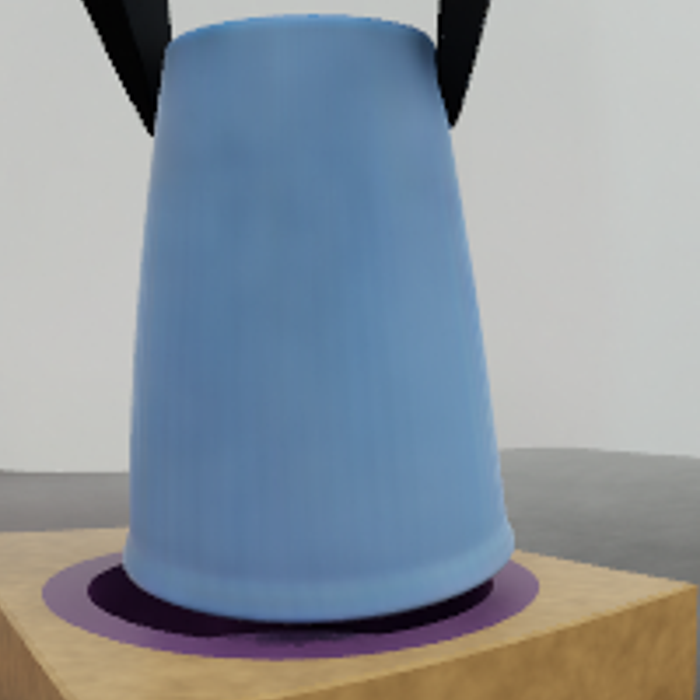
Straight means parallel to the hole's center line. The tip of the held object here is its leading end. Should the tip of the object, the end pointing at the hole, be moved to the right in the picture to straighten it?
No
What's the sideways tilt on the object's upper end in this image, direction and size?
Left, 1.6°
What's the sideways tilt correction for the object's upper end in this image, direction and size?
Right, 1.6°
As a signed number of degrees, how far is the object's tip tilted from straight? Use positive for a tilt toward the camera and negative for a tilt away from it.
-7.9°
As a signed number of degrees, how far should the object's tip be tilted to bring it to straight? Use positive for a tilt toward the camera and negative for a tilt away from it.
+7.9°
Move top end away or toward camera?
away
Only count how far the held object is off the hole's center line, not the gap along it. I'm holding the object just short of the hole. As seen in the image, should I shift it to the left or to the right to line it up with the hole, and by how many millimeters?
To the left, 6.3 mm
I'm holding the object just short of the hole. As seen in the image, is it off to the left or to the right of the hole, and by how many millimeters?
To the right, 6.3 mm
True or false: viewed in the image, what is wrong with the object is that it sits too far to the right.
True
